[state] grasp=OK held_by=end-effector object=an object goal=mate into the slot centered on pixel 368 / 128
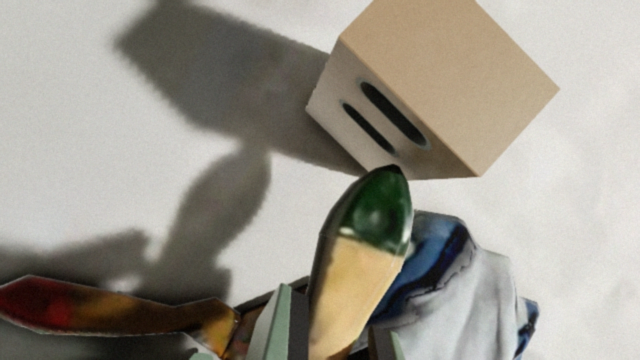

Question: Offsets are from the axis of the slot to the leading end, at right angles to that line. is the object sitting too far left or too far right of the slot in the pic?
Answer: too far right
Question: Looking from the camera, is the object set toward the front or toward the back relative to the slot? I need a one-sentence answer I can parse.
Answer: It is set toward the back.
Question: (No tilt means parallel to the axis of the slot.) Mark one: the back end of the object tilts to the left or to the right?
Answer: right
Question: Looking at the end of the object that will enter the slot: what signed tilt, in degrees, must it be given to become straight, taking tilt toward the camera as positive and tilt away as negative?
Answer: 7°
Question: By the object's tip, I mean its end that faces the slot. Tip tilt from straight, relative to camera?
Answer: 7° away from the camera.
